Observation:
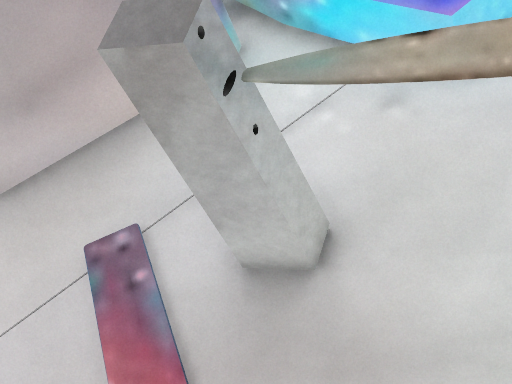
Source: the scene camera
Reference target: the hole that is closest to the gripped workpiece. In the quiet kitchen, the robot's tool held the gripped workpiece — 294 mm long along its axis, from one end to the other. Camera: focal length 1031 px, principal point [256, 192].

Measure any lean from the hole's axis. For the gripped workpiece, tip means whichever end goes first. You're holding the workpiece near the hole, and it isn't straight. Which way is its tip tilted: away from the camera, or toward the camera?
toward
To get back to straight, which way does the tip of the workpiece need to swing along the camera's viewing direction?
Away from the camera
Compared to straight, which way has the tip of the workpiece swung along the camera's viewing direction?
Toward the camera
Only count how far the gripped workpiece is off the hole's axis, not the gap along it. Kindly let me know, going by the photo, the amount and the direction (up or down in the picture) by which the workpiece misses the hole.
Up, 2 mm
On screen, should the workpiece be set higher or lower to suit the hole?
lower
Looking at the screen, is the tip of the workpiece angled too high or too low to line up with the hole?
Too low
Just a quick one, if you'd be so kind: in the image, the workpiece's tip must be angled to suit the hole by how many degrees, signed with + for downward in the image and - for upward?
-2°
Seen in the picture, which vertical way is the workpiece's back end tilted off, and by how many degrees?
Up, 2°
